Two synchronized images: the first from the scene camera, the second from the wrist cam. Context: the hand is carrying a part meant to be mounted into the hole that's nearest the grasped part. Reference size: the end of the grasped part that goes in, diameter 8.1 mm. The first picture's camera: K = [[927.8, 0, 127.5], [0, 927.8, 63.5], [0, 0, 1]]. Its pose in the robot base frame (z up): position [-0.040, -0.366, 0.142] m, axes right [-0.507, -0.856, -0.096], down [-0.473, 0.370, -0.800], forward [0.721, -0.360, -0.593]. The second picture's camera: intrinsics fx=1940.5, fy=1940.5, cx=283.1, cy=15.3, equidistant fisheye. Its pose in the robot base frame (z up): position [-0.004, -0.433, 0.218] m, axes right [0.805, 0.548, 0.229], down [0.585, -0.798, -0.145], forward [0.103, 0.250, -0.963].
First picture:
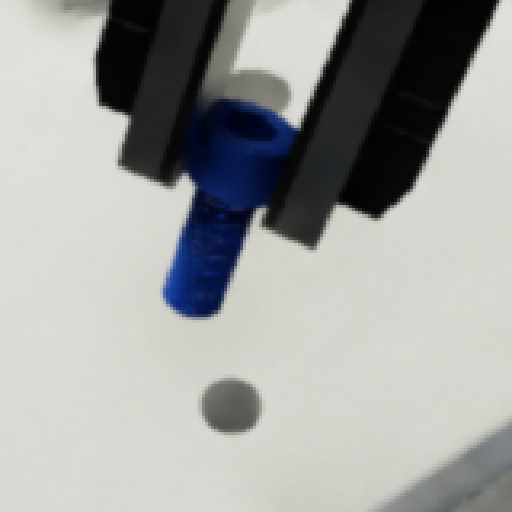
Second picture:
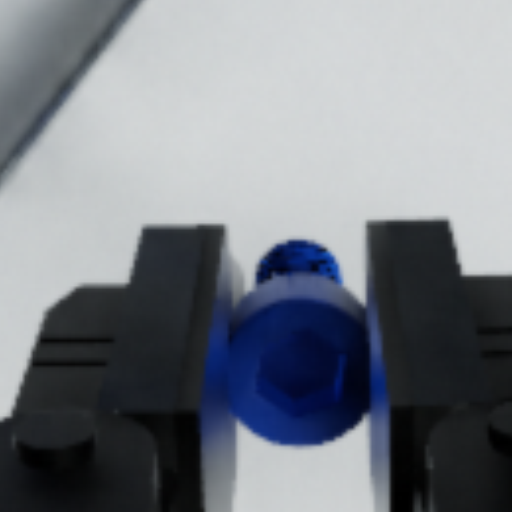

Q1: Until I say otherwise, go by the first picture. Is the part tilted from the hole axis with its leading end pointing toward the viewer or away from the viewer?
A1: Toward
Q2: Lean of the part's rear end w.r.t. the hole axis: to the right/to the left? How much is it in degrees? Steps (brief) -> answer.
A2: Leading end at [191, 300]
20 mm back along its center line: [232, 179]
If it were straight, that would be at [182, 193]
The difference has a component of 51.4 px to the right
At about 8.14 px/mm, that's 51.4 / 8.14 = 6.3 mm
Its rear end leans asin(6.3 / 20) = 18° that way, so its leading end points to the left
Answer: Right, 18°
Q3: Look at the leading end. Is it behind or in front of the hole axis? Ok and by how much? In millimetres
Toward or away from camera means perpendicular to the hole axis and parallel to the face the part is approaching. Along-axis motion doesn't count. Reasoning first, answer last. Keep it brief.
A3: Leading end at [191, 300], hole at [231, 405]
Gap along the axis ≈ 22.2 mm
Pushed straight in, it lands at [199, 397]
Its miss has a component of 9.6 px away from the viewer
Scale that way ≈ 6.03 px/mm
Offset = 9.6 / 6.03 = 1.6 mm
Answer: Behind, 1.6 mm
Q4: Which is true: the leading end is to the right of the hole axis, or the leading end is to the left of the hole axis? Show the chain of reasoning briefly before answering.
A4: Leading end at [191, 300], hole at [231, 405]
Gap along the axis ≈ 22.2 mm
Pushed straight in, it lands at [199, 397]
Its miss has a component of 31.0 px to the left
Scale that way ≈ 6.79 px/mm
Offset = 31.0 / 6.79 = 4.6 mm
Answer: Left
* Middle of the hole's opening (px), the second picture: [201, 286]
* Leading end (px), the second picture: [297, 280]
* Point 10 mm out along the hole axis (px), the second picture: [220, 286]
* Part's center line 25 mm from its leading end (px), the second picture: [300, 363]
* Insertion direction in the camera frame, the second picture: [-0.23, 0.15, 0.96]
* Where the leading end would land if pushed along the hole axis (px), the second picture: [247, 283]
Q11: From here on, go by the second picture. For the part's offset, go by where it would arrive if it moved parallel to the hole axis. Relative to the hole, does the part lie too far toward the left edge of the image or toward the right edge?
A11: It lies too far toward the right edge.
